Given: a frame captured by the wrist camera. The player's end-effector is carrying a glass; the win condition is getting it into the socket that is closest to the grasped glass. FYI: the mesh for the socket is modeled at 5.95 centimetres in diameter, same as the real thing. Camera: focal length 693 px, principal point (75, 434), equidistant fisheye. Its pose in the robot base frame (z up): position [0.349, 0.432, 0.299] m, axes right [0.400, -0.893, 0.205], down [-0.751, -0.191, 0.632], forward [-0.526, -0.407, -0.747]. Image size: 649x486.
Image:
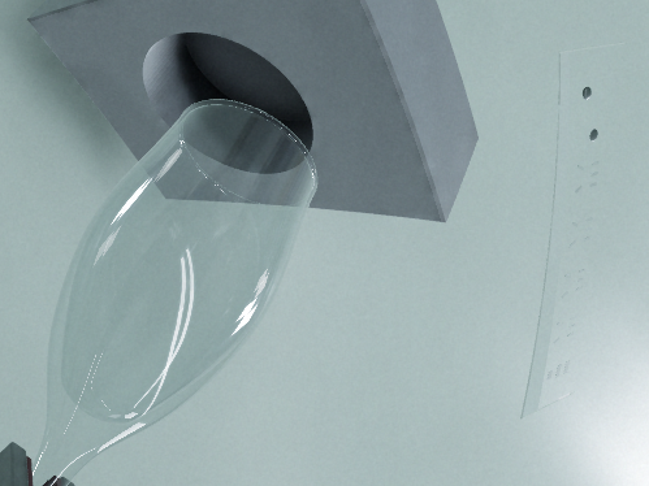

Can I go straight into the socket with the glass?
No. Shift the glass 14.3 mm to the left and 7.1 mm toward the viewer. Then push it straight in.
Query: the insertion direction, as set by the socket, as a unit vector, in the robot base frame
[0.76, -0.38, -0.54]
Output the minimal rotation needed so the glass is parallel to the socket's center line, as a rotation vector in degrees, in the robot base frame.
[0, 0, 0]
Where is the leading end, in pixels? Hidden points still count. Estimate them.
(247, 155)
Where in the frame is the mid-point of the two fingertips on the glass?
(23, 484)
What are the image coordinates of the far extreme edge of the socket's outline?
(198, 151)
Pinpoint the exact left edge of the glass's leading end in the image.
(182, 114)
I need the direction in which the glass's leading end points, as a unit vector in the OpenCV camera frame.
[0.52, -0.84, 0.16]
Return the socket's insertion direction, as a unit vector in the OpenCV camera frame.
[0.53, -0.83, 0.16]
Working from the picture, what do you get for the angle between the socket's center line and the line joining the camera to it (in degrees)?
52°
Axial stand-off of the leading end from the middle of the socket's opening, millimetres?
6.4 mm
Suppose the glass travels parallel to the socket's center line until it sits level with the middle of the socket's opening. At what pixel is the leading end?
(255, 142)
